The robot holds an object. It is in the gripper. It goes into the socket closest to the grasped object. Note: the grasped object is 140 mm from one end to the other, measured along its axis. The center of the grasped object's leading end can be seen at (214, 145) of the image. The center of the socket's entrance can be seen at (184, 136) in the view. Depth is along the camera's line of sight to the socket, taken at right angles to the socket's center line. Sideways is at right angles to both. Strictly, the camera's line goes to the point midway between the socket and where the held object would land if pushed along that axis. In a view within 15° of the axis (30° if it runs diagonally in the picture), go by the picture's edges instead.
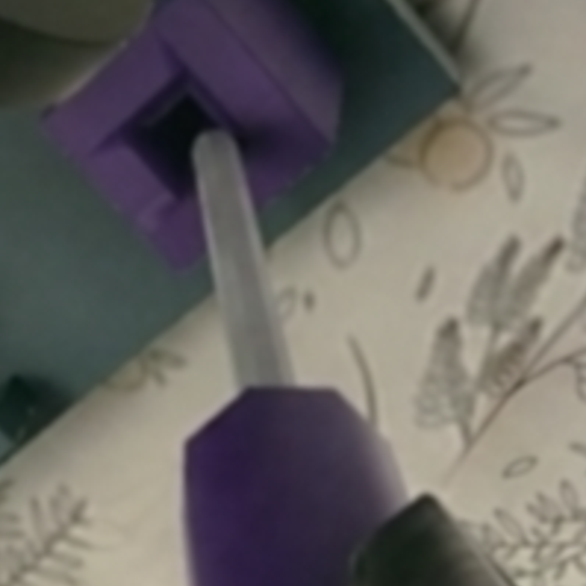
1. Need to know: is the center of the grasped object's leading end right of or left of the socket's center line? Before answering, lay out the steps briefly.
Leading end at (214, 145), socket at (184, 136)
Gap along the axis ≈ 1.8 mm
Pushed straight in, it lands at (215, 140)
Its miss has a component of 30.3 px right
Scale that way ≈ 8.24 px/mm
Offset = 30.3 / 8.24 = 3.7 mm
So: Right

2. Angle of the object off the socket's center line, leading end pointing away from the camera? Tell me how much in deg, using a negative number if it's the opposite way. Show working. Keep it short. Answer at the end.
Leading end at (214, 145)
50 mm back along its center line: (247, 305)
If it were straight, that would be at (156, 316)
The difference has a component of 39.5 px closer to the camera
At about 9.52 px/mm, that's 39.5 / 9.52 = 4.1 mm
Its tail end leans asin(4.1 / 50) = 5° that way, so its leading end points farther from the camera
So: 5

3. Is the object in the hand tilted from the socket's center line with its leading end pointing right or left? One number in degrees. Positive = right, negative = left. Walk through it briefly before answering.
Leading end at (214, 145)
50 mm back along its center line: (247, 305)
If it were straight, that would be at (156, 316)
The difference has a component of 81.0 px right
At about 10.43 px/mm, that's 81.0 / 10.43 = 7.8 mm
Its tail end leans asin(7.8 / 50) = 9° that way, so its leading end points left
So: -9

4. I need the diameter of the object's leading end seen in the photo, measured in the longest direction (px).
40

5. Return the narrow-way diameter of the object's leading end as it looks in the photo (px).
39

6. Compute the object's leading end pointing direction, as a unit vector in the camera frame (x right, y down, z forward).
[-0.09, -0.53, 0.84]
